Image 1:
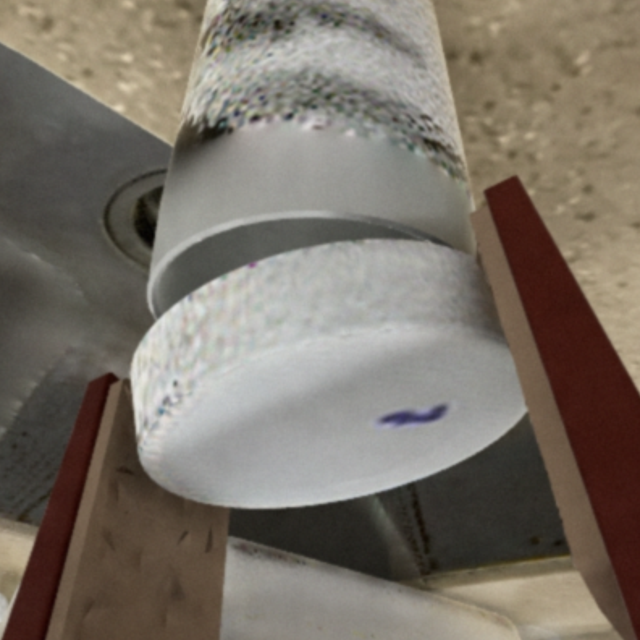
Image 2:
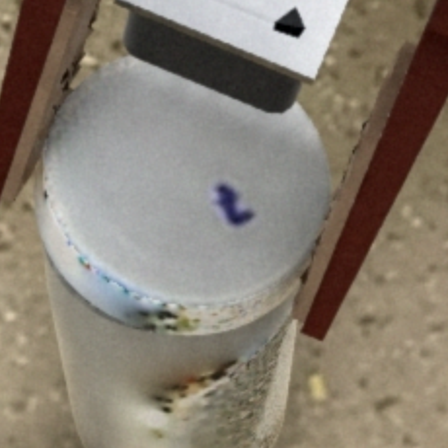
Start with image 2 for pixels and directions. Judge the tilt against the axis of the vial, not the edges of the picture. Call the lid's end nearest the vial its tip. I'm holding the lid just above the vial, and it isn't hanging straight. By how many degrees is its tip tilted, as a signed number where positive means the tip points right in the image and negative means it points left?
-9.4°

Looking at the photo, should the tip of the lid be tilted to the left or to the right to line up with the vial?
To the right.

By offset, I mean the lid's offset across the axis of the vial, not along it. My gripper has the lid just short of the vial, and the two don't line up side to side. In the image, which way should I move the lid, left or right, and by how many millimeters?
Left, 1 mm

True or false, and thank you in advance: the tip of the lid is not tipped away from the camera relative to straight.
False

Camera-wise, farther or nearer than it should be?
Nearer
